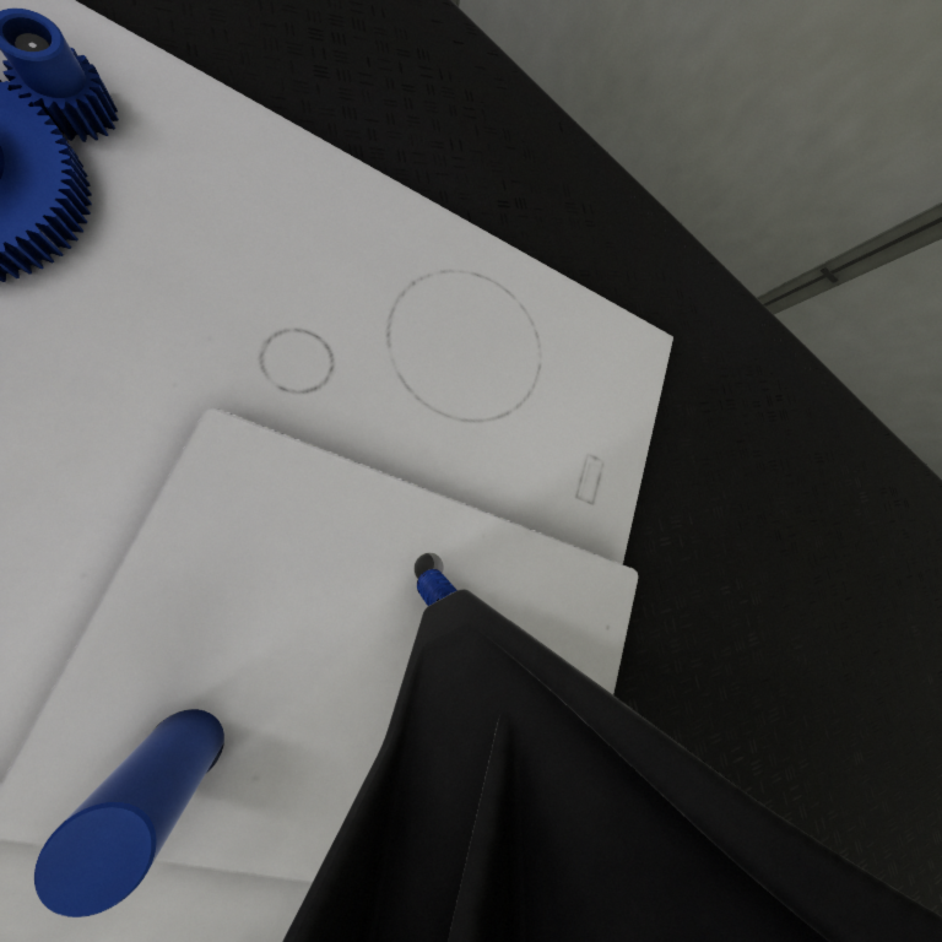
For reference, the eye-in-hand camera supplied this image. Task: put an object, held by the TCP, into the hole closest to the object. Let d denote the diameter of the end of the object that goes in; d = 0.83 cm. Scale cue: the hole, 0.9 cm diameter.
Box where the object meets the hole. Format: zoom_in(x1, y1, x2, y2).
zoom_in(360, 520, 490, 650)
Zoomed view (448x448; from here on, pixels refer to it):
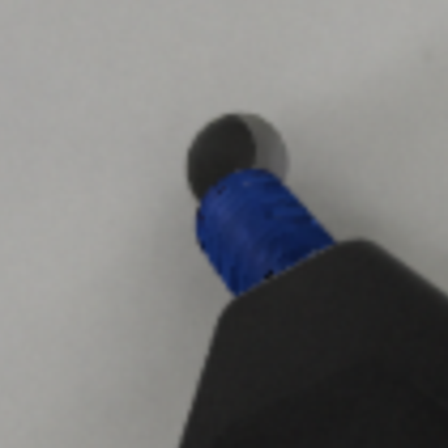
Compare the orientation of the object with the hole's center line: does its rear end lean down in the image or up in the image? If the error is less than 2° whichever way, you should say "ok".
Down
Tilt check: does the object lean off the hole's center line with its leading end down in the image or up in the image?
Up
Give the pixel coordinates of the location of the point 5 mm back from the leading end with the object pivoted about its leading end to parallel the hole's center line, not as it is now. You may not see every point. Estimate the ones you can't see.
(255, 222)
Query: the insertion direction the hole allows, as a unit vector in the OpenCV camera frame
[-0.29, 0.15, 0.94]
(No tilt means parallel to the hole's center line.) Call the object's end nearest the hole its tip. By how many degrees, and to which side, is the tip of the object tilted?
7° to the left
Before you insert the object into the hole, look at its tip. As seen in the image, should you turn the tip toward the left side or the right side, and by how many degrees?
The right side, 7 degrees
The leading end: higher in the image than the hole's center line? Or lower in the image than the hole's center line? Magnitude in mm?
Lower, 3 mm
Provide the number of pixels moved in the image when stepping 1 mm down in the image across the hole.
11.5
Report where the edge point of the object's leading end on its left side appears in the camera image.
(192, 219)
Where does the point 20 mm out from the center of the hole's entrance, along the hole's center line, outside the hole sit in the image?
(290, 185)
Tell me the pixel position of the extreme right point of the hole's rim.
(288, 163)
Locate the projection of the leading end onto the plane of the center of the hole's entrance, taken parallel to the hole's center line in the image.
(216, 200)
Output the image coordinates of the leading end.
(242, 214)
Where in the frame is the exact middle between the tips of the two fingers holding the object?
(372, 320)
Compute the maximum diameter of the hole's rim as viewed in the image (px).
104 px
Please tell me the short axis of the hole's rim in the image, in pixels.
99 px
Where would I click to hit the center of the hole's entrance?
(238, 164)
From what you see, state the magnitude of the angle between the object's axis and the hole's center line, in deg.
18°
